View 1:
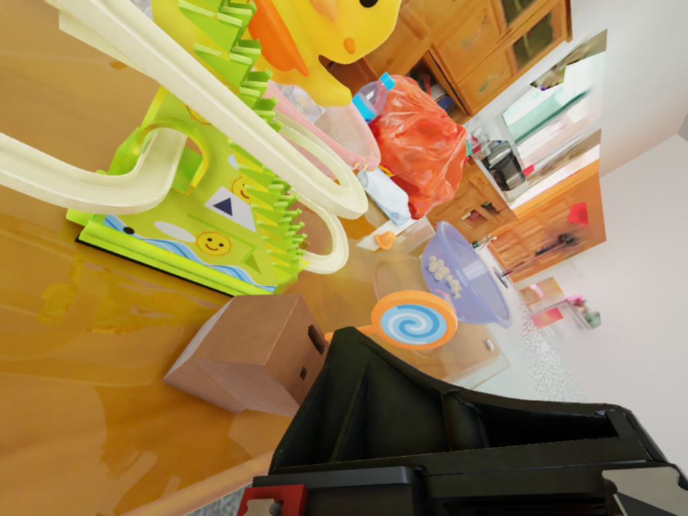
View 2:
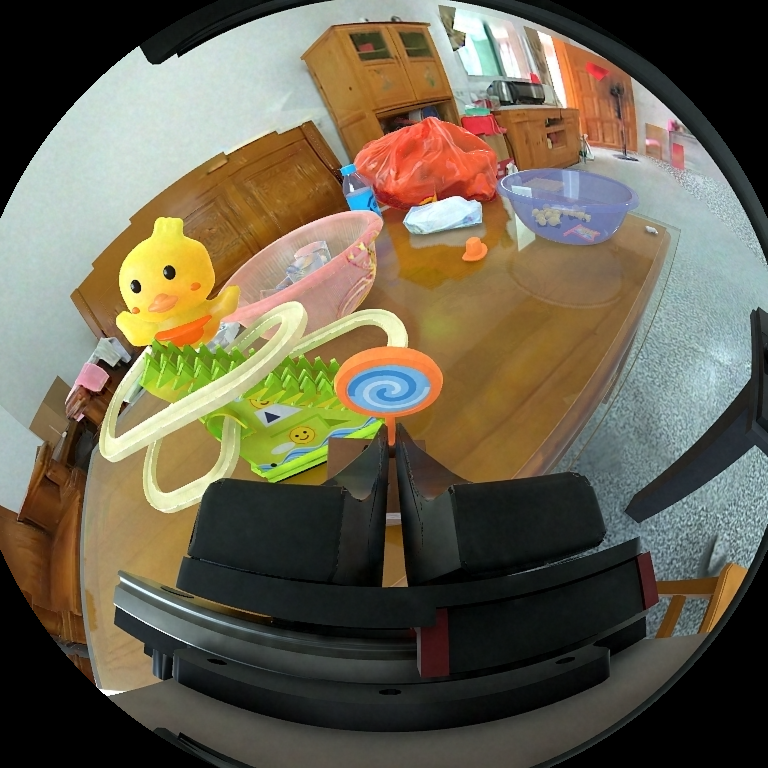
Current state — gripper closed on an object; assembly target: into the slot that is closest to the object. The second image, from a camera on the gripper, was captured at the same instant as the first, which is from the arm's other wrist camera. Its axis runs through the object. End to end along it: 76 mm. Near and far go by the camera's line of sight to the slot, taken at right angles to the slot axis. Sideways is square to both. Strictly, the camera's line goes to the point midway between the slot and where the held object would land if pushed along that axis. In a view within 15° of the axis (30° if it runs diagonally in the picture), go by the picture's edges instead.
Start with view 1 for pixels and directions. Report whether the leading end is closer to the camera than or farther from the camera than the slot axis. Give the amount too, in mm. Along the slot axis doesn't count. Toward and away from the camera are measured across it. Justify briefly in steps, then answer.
View 1: leading end at (325, 337), slot at (316, 339)
View 2: leading end at (390, 442), slot at (384, 451)
Let g be the gap along the axis, d the offset away from view 1's camera, and s the offset downward in view 1
s ≈ -1.7 mm
In view 1 it looks 5.0 mm out along the axis: 0.88 g + 0.48 d = 5.0
In view 2 it looks 6.2 mm out along the axis: 0.35 g + 0.83 d - 0.43 s = 6.2
Solving: g = 2.7 mm, d = 5.4 mm
Answer: Farther, 5.4 mm
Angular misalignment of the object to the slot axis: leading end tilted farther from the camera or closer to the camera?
Farther
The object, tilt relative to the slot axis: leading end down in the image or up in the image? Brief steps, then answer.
Leading end at (325, 337)
50 mm back along its center line: (404, 323)
If it were straight, that would be at (409, 341)
The difference has a component of 17.2 px up in the image
At about 1.98 px/mm, that's 17.2 / 1.98 = 8.7 mm
Its tail end leans asin(8.7 / 50) = 10° that way, so its leading end points down in the image
Answer: Down
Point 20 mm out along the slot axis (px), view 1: (348, 341)
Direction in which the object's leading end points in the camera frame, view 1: [-0.85, 0.27, 0.44]
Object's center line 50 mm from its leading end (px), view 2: (388, 392)
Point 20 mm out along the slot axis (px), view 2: (390, 439)
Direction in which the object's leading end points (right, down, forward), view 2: [0.04, 0.58, 0.81]
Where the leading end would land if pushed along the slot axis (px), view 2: (389, 444)
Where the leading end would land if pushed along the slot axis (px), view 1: (321, 337)
